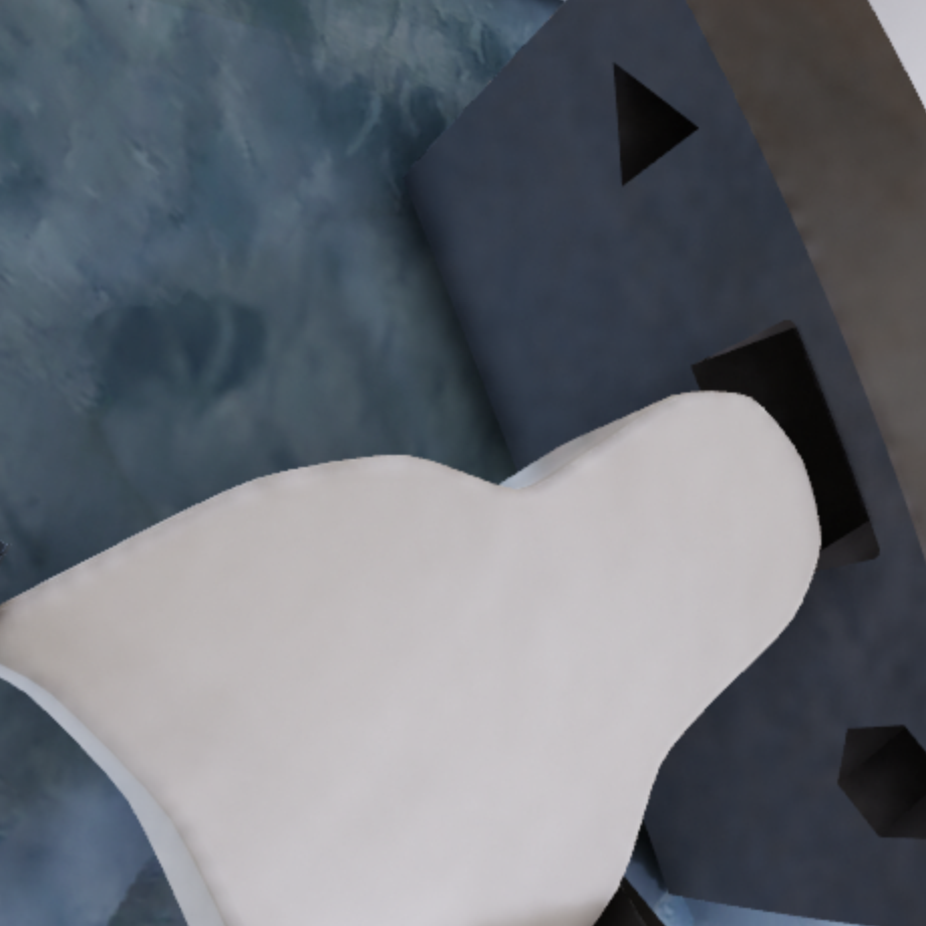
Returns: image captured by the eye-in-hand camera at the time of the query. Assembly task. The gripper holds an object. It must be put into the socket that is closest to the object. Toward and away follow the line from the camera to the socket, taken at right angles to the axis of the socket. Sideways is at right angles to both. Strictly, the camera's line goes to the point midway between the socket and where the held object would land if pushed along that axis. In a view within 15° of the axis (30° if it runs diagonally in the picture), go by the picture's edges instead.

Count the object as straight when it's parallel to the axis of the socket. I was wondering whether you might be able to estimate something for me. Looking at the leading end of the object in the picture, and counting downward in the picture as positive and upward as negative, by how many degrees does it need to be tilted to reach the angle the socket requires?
+8°
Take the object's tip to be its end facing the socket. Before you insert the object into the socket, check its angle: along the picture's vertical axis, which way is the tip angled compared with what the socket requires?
Up
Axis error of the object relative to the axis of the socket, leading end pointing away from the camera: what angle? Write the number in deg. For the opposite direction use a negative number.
1
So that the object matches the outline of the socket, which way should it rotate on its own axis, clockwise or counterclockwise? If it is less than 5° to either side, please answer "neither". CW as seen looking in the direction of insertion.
neither
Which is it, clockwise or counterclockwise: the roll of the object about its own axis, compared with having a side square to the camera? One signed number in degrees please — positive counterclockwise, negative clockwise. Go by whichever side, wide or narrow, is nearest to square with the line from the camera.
-14
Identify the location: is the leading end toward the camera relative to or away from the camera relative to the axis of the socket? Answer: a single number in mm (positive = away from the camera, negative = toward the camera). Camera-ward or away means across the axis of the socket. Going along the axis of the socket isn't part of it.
0
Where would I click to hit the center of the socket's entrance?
(783, 456)
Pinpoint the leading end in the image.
(751, 474)
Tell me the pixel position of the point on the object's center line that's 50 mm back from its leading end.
(445, 696)
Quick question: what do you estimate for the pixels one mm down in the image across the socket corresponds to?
7.9
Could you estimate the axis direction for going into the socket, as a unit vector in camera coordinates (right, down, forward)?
[0.86, -0.23, 0.45]
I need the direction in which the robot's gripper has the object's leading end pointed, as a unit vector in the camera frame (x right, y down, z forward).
[0.79, -0.35, 0.50]
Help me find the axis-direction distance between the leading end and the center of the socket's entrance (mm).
7 mm
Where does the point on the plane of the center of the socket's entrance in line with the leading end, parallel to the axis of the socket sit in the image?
(785, 457)
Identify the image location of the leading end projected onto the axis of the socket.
(749, 473)
